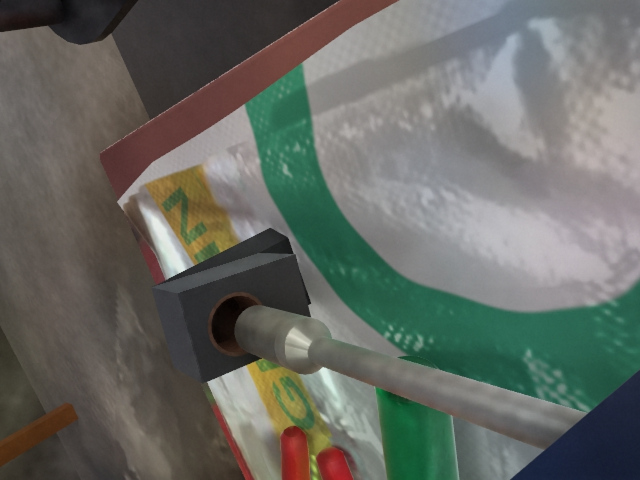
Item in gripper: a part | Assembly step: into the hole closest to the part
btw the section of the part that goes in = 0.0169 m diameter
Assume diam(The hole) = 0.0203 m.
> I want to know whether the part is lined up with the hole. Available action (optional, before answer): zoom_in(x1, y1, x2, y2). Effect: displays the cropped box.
zoom_in(170, 230, 350, 410)
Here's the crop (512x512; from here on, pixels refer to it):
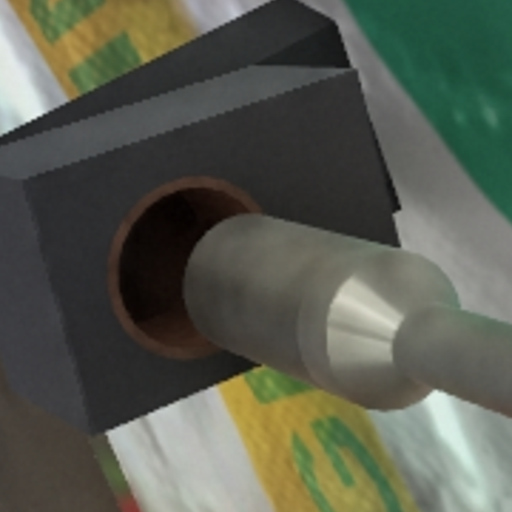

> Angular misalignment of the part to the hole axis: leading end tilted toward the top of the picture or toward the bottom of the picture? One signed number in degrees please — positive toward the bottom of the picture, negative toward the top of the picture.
-2

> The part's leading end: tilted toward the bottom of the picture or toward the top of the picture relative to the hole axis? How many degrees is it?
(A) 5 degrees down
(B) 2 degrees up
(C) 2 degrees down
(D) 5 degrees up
B

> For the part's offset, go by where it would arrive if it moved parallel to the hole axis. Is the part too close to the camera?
No.

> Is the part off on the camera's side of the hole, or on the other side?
the other side
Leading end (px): (245,281)
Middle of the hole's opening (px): (194,267)
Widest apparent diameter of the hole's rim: 165 px
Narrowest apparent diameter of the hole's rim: 147 px
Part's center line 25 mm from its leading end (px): (341,315)
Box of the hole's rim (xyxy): [118, 187, 267, 348]
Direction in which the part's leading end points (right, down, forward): [-0.51, -0.02, 0.86]
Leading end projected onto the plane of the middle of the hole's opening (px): (215,272)
